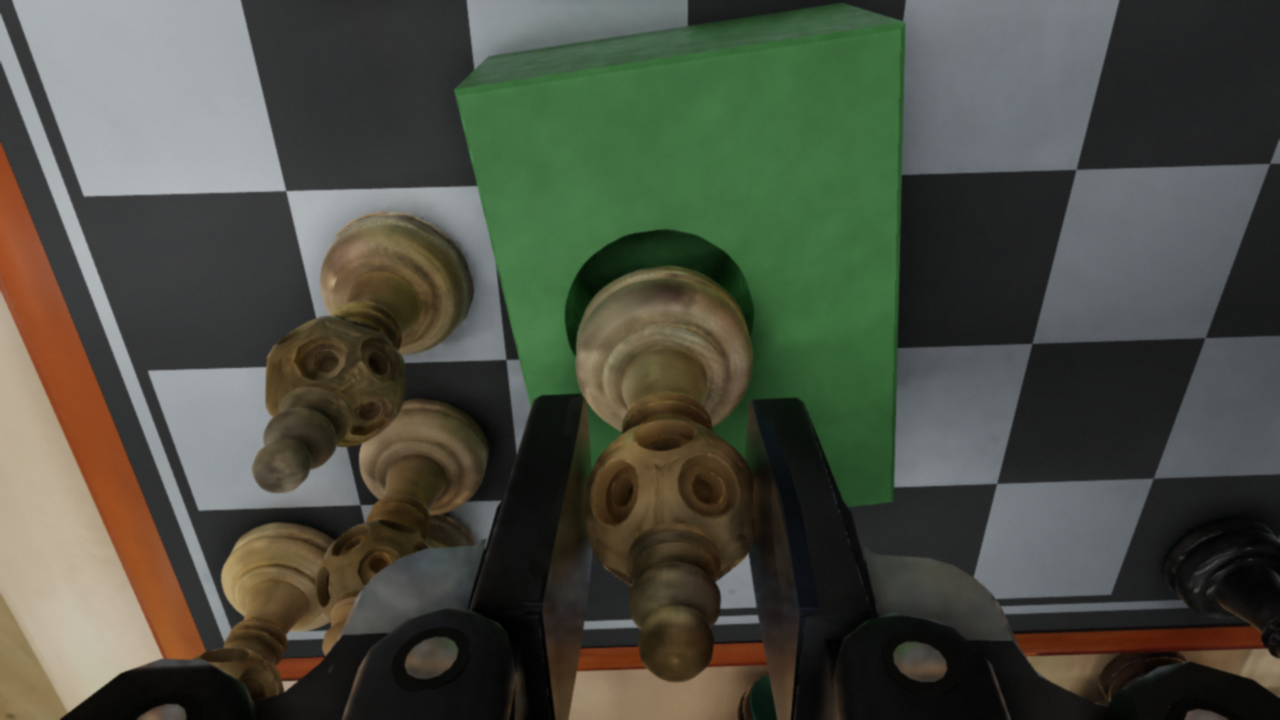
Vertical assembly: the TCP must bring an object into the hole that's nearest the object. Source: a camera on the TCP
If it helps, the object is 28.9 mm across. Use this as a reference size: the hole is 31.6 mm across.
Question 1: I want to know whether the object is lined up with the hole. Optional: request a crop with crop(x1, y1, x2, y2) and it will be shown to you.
crop(190, 10, 900, 720)
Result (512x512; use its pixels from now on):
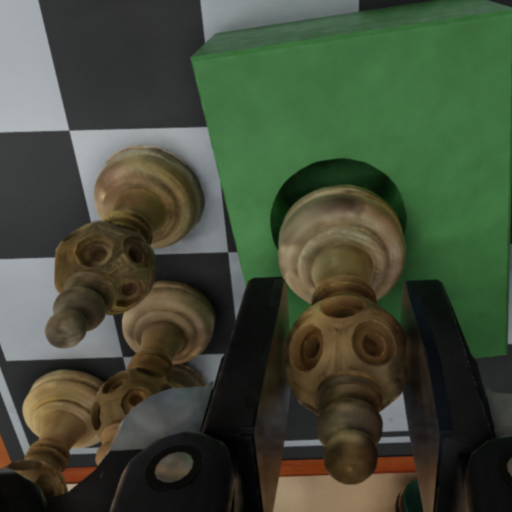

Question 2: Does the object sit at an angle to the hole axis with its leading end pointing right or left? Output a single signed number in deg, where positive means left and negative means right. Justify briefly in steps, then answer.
Leading end at (341, 239)
50 mm back along its center line: (351, 384)
If it were straight, that would be at (357, 384)
The difference has a component of 6.8 px left
At about 6.35 px/mm, that's 6.8 / 6.35 = 1.1 mm
Its rear end leans asin(1.1 / 50) = 1° that way, so its leading end points right
Answer: -1

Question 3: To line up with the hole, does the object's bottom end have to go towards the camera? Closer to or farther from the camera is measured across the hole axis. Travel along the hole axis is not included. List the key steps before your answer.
Leading end at (341, 239), hole at (338, 223)
Gap along the axis ≈ 0.3 mm
Pushed straight in, it lands at (340, 238)
Its miss has a component of 14.8 px away from the camera
Scale that way ≈ 3.82 px/mm
Offset = 14.8 / 3.82 = 3.9 mm
Answer: yes
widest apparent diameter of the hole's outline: 136 px
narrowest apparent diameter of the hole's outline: 122 px
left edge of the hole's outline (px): (270, 231)
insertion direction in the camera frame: [-0.03, -0.48, 0.88]
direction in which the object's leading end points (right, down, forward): [-0.01, -0.48, 0.88]
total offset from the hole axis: 3.9 mm
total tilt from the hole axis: 1 deg
